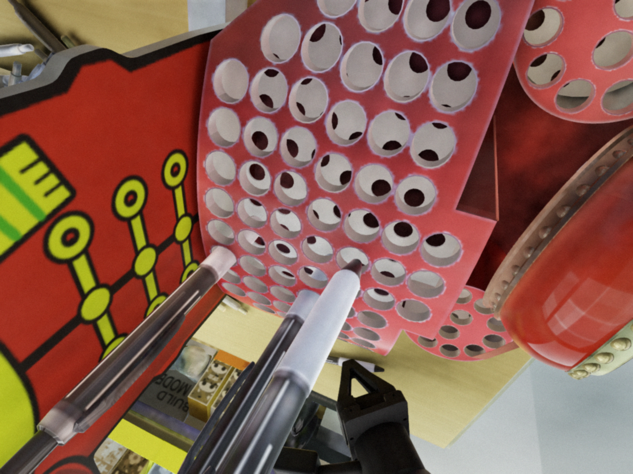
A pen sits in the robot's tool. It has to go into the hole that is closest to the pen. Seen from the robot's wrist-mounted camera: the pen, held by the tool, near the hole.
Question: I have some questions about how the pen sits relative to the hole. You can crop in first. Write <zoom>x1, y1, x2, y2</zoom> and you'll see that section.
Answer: <zoom>310, 210, 410, 310</zoom>
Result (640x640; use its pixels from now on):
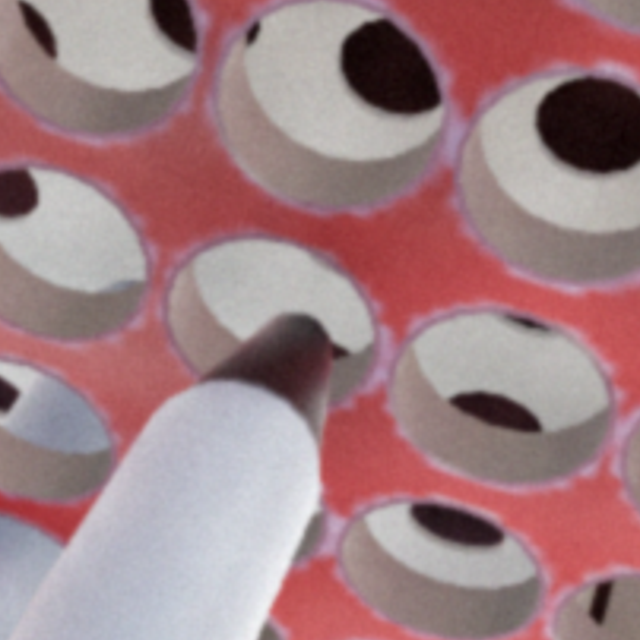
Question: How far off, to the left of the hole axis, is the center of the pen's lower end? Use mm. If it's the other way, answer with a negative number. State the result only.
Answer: -2.1
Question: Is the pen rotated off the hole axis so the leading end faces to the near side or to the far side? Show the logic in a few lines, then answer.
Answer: If it were straight, the pen would be seen about 41° from end-on
It's seen about 39° from end-on
Its back end leans 41 - 39 = 2° to the near side, so its leading end points to the far side
=> Far side
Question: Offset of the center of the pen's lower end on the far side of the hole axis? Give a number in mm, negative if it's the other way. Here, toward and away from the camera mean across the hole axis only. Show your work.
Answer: Leading end at (304, 329), hole at (269, 324)
Gap along the axis ≈ 2.2 mm
Pushed straight in, it lands at (314, 307)
Its miss has a component of 33.6 px to the near side
Scale that way ≈ 12.44 px/mm
Offset = 33.6 / 12.44 = 2.7 mm
=> -2.7
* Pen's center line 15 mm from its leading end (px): (223, 480)
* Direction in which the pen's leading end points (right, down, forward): [0.38, -0.50, 0.78]
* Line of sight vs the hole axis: 41 degrees
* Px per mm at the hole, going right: 16.5
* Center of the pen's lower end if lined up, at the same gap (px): (259, 346)
